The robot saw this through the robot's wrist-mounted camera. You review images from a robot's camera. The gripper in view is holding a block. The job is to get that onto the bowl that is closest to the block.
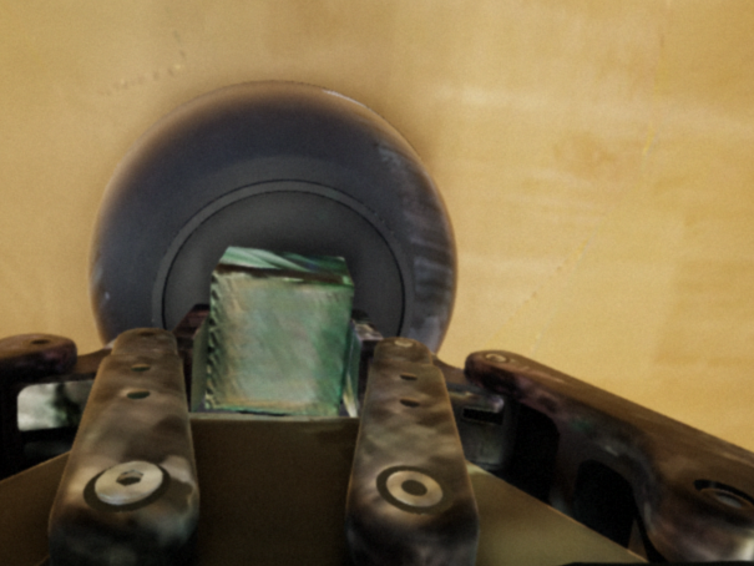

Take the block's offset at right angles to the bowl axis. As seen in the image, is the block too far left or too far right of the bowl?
Too far left

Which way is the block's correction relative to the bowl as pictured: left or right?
Right

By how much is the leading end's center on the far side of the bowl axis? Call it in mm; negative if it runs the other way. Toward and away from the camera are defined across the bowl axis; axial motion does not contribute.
-4

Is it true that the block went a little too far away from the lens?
No

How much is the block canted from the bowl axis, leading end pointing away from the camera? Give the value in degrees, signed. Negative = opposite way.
0

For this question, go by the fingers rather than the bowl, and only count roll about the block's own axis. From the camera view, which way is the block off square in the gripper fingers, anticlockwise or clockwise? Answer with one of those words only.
clockwise

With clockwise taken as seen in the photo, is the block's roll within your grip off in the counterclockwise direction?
No

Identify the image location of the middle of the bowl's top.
(291, 309)

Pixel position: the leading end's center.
(282, 310)

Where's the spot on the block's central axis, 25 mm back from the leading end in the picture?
(280, 341)

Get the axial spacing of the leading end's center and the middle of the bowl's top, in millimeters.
10 mm

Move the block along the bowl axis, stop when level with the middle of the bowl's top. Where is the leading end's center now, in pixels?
(280, 301)

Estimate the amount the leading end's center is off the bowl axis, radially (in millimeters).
5 mm
